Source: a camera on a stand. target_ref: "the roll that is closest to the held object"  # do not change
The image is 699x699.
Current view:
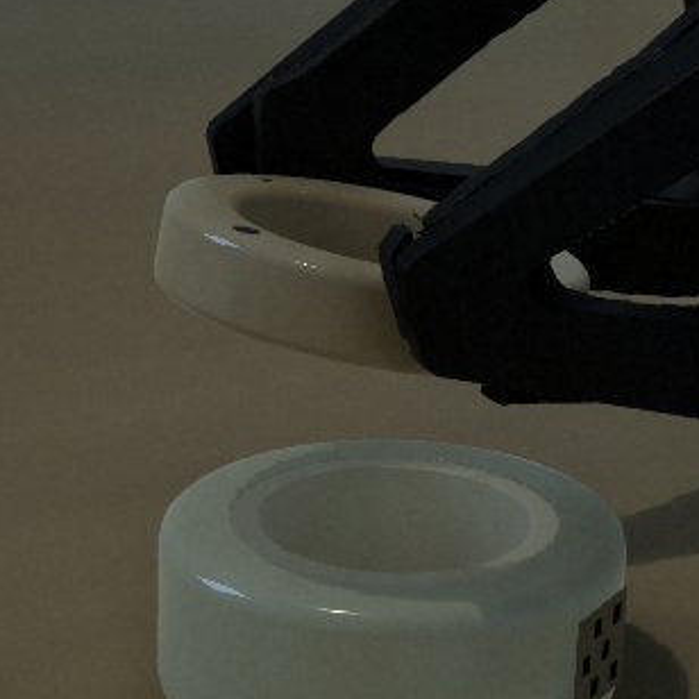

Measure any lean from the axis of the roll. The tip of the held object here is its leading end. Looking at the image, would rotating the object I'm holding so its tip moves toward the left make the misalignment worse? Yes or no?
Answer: Yes
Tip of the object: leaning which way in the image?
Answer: Left
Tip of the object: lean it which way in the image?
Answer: Right
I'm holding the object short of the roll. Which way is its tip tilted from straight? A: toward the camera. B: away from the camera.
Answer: A
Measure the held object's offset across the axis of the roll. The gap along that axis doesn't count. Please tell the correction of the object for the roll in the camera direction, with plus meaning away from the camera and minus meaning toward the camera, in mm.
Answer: +2 mm
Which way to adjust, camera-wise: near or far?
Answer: Far.
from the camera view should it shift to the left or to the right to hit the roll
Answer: to the right
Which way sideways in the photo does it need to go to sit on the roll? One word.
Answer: right
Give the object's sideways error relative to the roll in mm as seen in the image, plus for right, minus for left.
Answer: -3 mm
